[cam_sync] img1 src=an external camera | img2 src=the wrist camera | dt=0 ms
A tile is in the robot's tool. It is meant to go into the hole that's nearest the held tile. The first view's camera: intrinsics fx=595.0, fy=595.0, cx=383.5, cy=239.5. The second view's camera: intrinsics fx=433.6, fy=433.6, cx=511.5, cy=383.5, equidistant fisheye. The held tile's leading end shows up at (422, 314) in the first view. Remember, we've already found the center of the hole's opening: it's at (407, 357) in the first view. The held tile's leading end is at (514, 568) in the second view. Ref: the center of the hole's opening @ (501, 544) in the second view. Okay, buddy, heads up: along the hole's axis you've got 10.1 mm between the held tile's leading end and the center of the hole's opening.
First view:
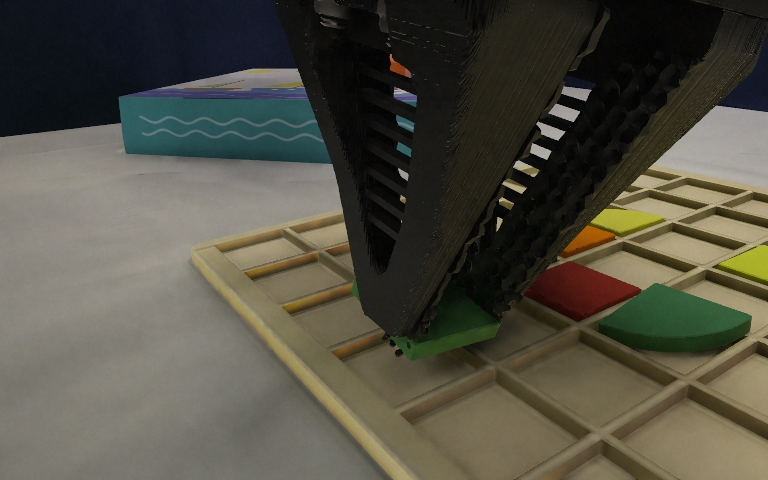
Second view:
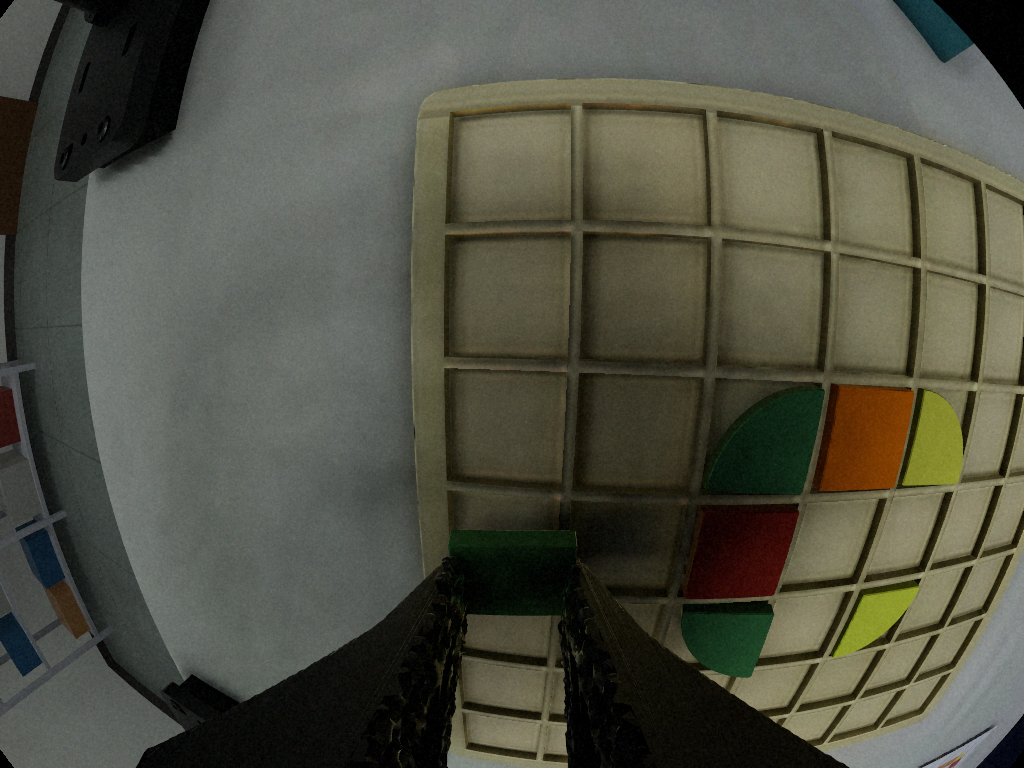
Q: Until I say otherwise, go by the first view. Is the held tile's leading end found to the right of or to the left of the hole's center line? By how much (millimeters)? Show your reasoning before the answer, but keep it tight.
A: Leading end at (422, 314), hole at (407, 357)
Gap along the axis ≈ 10.1 mm
Pushed straight in, it lands at (422, 350)
Its miss has a component of 15.9 px right
Scale that way ≈ 4.11 px/mm
Offset = 15.9 / 4.11 = 3.9 mm
=> 3.9 mm right
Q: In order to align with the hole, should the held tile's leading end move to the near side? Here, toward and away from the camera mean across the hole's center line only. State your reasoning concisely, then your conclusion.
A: The first view: leading end at (422, 314), hole at (407, 357)
The second view: leading end at (514, 568), hole at (501, 544)
Let g be the gap along the axis, d the offset away from the first view's camera, and s the offset to the right in the first view
s ≈ 3.9 mm
In the first view it looks 10.2 mm out along the axis: 0.84 g + 0.54 d - 0.01 s = 10.2
In the second view it looks 4.3 mm out along the axis: 0.56 g - 0.79 d + 0.26 s = 4.3
Solving: g = 10.2 mm, d = 3.1 mm
=> yes
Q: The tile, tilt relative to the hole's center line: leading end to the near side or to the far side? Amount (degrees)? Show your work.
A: Leading end at (422, 314)
10 mm back along its center line: (433, 280)
If it were straight, that would be at (421, 276)
The difference has a component of 2.5 px to the near side
At about 1.84 px/mm, that's 2.5 / 1.84 = 1.4 mm
Its rear end leans asin(1.4 / 10) = 8° that way, so its leading end points to the far side
=> 8° to the far side
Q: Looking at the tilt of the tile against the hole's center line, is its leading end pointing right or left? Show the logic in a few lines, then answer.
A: Leading end at (422, 314)
10 mm back along its center line: (433, 280)
If it were straight, that would be at (421, 276)
The difference has a component of 11.7 px right
At about 4.31 px/mm, that's 11.7 / 4.31 = 2.7 mm
Its rear end leans asin(2.7 / 10) = 16° that way, so its leading end points left
=> left
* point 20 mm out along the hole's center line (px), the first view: (405, 282)
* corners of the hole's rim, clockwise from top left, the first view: (329, 351), (418, 318), (489, 364), (392, 408)
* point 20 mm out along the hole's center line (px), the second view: (482, 592)
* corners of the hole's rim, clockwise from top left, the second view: (446, 488), (560, 499), (554, 593), (451, 580)
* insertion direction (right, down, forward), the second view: [0.18, -0.19, 0.97]
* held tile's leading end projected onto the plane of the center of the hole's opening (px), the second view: (521, 545)
